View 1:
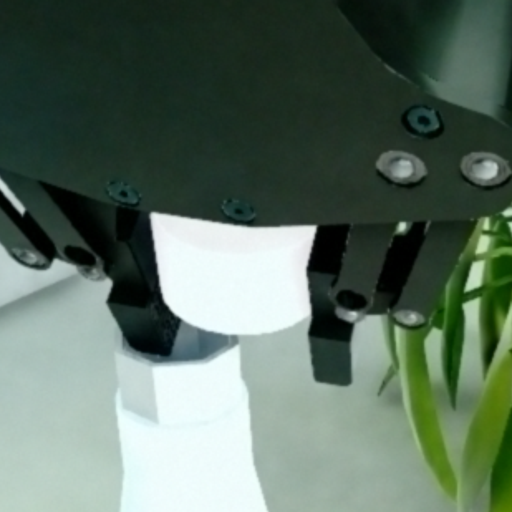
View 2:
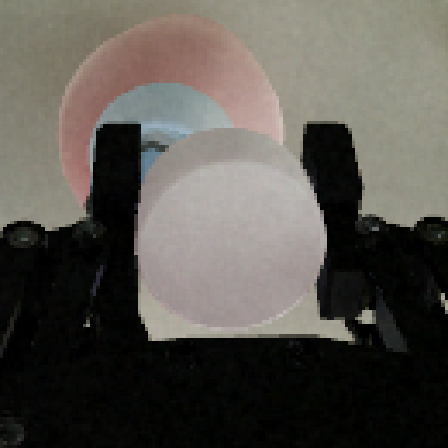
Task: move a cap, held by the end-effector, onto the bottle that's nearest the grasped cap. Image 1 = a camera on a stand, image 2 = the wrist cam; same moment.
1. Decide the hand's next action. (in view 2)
Swing the cap's back end 2° left and 10° up in the image, pivoting on its leading end. Move the cap 13 mm left and 2 mm down in the image. Then push it straight on.
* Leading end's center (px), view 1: [243, 284]
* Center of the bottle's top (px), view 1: [176, 335]
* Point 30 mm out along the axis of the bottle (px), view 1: [161, 182]
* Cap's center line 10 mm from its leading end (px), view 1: [241, 238]
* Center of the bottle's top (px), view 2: [151, 207]
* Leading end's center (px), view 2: [225, 210]
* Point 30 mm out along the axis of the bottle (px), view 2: [141, 247]
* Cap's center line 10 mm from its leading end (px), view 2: [229, 234]
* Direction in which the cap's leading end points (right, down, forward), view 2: [-0.04, -0.18, 0.98]
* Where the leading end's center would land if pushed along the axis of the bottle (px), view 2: [224, 197]
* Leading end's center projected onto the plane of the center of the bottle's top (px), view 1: [246, 339]
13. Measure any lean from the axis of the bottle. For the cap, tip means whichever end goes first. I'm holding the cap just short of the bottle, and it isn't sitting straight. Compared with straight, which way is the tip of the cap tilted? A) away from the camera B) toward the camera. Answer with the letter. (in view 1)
A
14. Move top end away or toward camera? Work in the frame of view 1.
away
